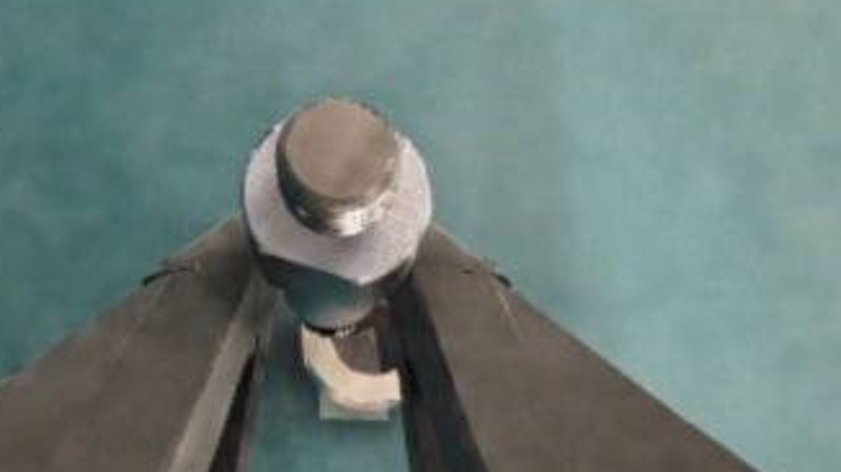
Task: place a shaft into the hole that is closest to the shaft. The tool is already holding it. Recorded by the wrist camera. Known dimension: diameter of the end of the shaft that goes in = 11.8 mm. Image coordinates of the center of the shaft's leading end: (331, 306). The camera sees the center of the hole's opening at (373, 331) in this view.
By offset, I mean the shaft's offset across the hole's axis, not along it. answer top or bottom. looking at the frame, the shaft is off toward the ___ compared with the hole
top

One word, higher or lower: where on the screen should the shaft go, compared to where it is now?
lower

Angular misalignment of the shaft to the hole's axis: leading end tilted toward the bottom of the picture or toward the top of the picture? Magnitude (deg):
up, 2 degrees
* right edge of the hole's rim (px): (417, 332)
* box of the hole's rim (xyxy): [329, 289, 417, 375]
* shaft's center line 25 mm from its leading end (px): (333, 268)
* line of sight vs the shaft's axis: 12 degrees
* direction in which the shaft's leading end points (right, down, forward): [-0.08, 0.29, 0.95]

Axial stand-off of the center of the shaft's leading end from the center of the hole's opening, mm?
Hard to tell from nearly end-on: probably 2 to 18 mm. A look from the side would settle it.
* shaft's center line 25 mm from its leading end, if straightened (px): (334, 261)
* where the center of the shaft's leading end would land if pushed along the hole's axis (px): (330, 317)
